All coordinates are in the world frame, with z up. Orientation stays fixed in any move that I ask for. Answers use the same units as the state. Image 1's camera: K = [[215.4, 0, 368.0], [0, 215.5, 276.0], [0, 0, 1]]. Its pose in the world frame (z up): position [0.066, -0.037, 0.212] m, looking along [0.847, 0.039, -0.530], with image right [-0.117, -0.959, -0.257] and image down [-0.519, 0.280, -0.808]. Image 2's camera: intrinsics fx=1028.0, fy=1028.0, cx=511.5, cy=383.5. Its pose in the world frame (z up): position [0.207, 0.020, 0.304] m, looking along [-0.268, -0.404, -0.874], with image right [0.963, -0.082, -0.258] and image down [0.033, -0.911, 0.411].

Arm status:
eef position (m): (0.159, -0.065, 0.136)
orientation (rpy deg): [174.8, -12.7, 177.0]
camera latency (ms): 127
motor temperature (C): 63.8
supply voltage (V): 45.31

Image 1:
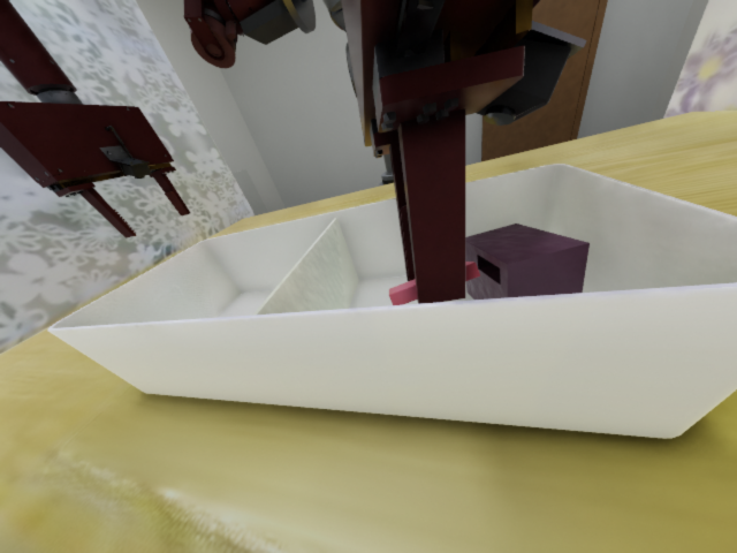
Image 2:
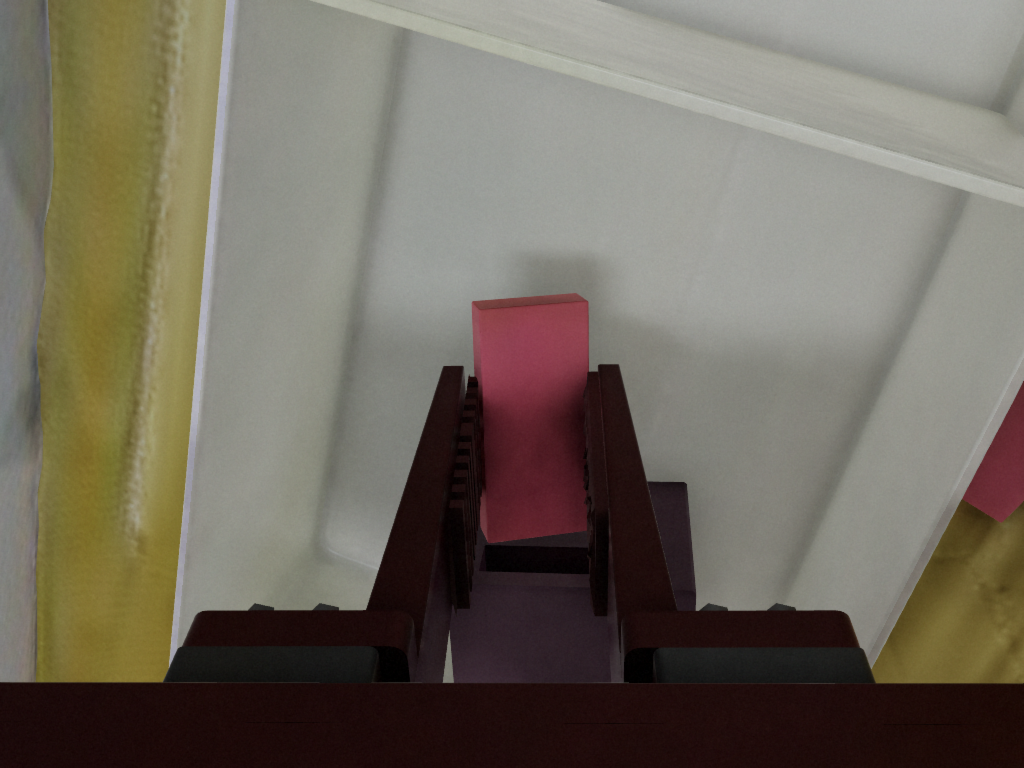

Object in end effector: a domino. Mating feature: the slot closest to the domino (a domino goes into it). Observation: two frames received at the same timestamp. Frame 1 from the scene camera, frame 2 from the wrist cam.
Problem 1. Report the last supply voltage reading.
45.31 V

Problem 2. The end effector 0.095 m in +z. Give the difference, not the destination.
(0.000, 0.000, 0.095)
